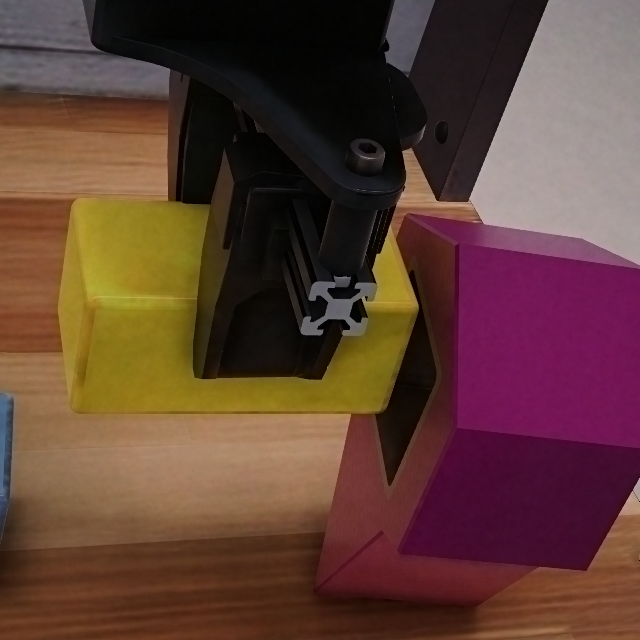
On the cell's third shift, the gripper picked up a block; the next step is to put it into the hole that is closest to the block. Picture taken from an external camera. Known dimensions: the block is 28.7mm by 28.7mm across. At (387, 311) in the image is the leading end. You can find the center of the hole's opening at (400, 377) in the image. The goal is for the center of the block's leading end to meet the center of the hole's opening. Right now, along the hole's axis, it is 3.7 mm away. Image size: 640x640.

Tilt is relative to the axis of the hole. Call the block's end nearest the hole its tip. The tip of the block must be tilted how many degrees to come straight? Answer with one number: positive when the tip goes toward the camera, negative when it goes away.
+2°
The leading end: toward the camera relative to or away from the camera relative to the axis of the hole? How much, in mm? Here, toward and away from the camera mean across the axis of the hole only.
2 mm away
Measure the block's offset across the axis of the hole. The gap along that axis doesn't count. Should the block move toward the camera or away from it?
toward
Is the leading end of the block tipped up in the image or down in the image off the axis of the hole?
up
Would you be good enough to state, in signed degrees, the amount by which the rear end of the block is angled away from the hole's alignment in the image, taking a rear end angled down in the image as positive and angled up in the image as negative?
+6°
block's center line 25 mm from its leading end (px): (260, 308)
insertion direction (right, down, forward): [0.96, 0.12, 0.25]
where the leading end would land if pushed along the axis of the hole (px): (405, 313)
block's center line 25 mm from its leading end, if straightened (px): (260, 294)
